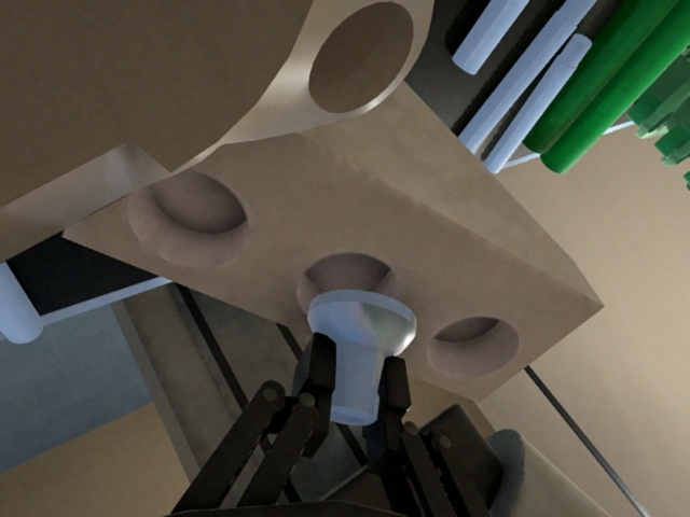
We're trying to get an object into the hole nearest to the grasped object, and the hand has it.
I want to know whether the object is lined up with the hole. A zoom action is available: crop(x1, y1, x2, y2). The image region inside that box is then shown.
crop(190, 200, 460, 470)
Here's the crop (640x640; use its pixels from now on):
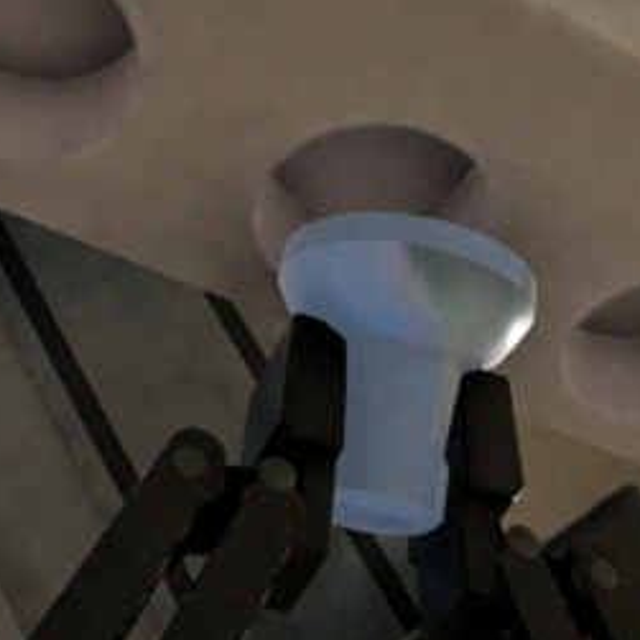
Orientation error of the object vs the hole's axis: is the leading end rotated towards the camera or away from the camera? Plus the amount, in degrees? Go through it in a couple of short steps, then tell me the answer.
If it were straight, the object would be seen about 45° from end-on
It's seen about 65° from end-on
Its back end leans 65 - 45 = 20° away from the camera, so its leading end points towards the camera
Answer: 20° towards
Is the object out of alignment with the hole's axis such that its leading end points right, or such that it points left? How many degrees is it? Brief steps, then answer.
Leading end at [408, 275]
30 mm back along its center line: [374, 493]
If it were straight, that would be at [422, 458]
The difference has a component of 50.3 px left
At about 8.31 px/mm, that's 50.3 / 8.31 = 6.1 mm
Its back end leans asin(6.1 / 30) = 12° that way, so its leading end points right
Answer: 12° right
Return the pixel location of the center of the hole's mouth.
[374, 221]
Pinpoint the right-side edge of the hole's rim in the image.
[496, 214]
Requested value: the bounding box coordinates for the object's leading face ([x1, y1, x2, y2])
[285, 212, 535, 327]
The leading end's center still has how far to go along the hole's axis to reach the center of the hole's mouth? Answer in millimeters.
11.3 mm
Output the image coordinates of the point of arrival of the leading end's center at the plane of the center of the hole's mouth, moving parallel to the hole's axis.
[404, 220]
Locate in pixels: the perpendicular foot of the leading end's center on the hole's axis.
[376, 276]
